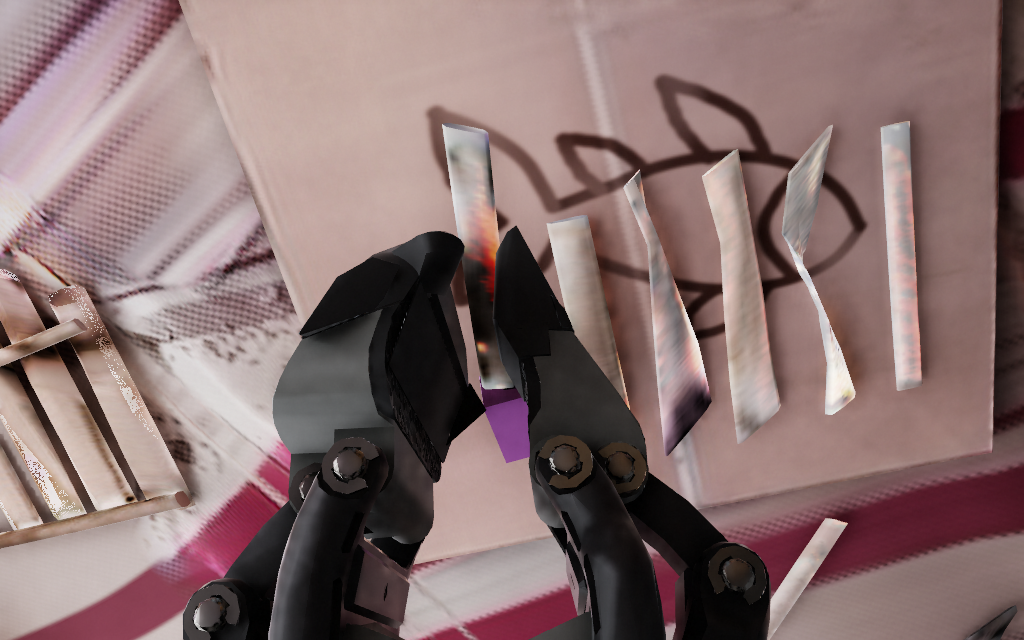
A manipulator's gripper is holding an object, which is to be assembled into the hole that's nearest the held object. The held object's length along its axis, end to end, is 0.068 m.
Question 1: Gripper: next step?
Swing the object's rear end 10° to the left and 3° nearer to the camera, pivoting on its leading end. Move the object 0.4 cm to the right and 0.1 cm further from the camera. Then push it straight in.
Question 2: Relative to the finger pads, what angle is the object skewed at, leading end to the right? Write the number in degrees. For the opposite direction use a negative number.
-1
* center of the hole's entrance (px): (516, 382)
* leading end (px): (499, 386)
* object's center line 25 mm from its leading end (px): (489, 305)
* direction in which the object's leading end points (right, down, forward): [0.08, 0.80, 0.60]
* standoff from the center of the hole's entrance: 0.2 cm
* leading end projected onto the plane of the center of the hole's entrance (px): (501, 391)
